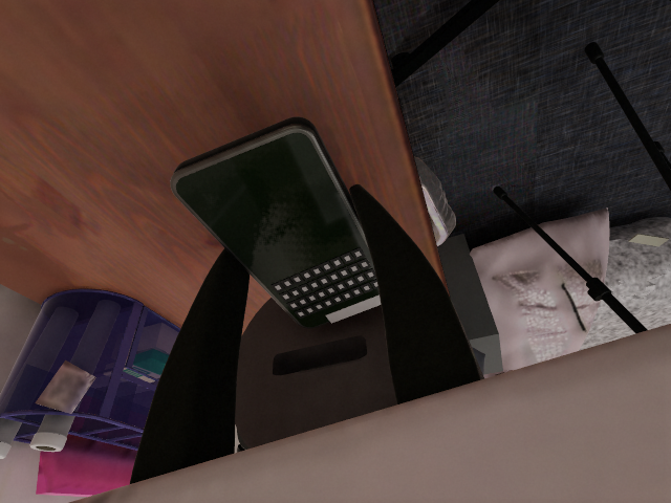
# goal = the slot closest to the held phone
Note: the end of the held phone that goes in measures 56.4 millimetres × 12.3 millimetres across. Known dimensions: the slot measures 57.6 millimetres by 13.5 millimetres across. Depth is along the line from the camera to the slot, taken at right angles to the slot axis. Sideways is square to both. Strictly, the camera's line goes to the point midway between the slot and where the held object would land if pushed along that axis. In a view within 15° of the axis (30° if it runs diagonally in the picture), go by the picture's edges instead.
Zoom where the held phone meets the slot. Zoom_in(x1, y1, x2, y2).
zoom_in(200, 110, 550, 460)
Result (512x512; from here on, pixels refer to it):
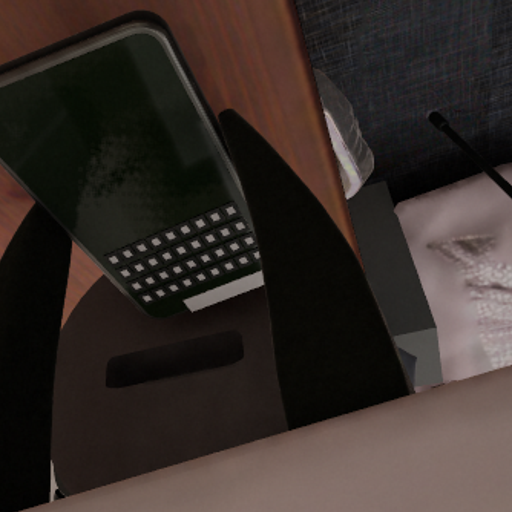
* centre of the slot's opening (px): (172, 359)
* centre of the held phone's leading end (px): (220, 290)
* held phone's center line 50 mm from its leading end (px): (149, 196)
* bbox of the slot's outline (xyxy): [105, 330, 244, 387]
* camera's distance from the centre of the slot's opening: 22.3 cm
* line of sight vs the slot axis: 33 degrees
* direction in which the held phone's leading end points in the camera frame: [0.46, 0.67, 0.58]
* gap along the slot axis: 18 mm
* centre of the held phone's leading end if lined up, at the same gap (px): (150, 341)
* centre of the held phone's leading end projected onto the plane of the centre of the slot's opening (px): (237, 312)
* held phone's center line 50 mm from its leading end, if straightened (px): (161, 214)

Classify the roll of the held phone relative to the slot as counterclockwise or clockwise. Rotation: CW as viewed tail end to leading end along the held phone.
counterclockwise

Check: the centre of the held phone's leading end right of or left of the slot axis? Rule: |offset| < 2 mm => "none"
right

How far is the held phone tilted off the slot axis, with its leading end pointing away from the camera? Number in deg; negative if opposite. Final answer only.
-11

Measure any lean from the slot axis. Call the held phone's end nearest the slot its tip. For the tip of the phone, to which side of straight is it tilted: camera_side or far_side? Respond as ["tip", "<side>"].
["tip", "camera_side"]
